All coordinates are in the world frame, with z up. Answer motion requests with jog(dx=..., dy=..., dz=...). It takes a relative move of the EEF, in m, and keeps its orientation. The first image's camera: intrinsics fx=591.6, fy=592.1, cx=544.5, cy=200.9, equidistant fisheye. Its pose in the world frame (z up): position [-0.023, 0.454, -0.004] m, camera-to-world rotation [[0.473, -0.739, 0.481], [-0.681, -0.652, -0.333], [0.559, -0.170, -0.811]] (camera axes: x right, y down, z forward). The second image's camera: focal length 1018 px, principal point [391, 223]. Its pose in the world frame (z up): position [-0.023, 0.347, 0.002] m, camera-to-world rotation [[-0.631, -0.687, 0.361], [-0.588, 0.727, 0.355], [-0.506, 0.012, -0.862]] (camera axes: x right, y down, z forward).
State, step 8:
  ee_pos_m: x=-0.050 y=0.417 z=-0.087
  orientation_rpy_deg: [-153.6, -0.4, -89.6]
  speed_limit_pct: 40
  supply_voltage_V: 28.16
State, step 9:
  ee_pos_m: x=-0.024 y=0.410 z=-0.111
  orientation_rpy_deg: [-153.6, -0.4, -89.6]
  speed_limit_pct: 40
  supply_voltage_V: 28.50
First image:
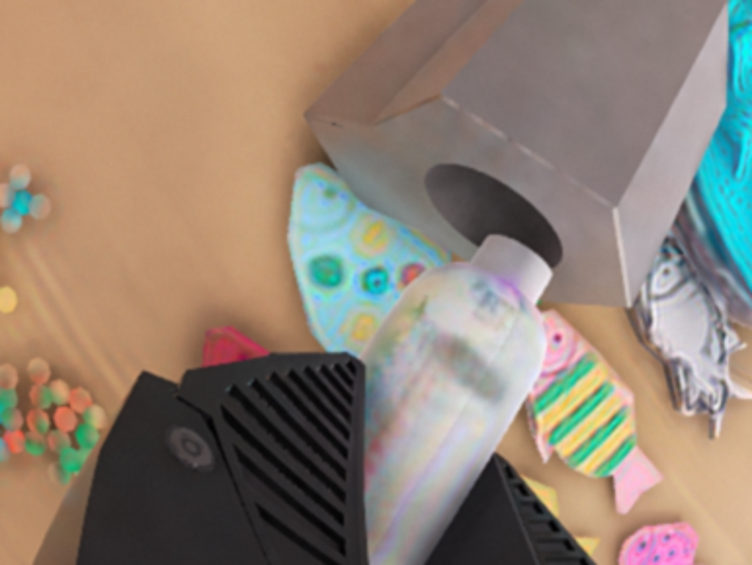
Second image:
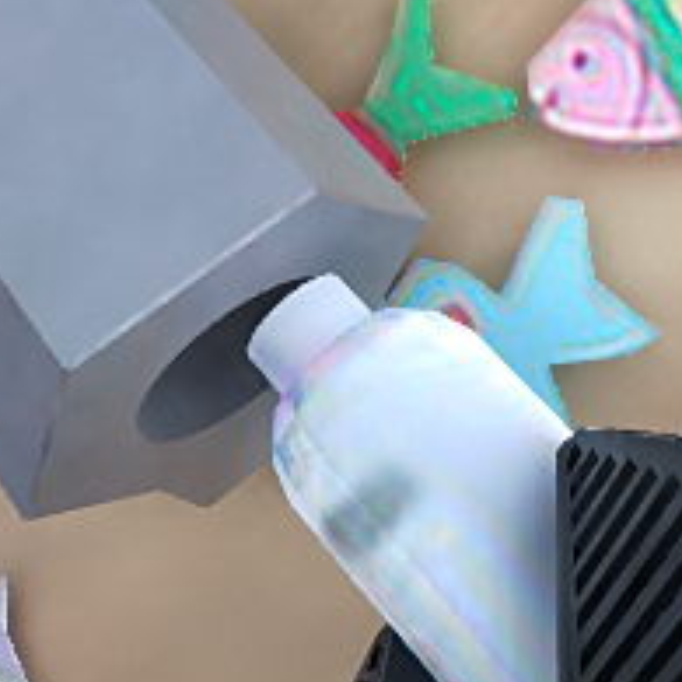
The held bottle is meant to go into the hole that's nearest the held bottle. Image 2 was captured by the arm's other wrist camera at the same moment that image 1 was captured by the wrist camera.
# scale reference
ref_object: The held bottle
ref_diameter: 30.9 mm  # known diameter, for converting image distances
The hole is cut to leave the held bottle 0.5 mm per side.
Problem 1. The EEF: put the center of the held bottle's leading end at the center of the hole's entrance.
jog(dx=0.002, dy=0.010, dz=0.001)
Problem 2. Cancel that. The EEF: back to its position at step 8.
jog(dx=-0.026, dy=0.007, dz=0.024)
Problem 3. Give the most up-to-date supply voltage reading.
28.50 V
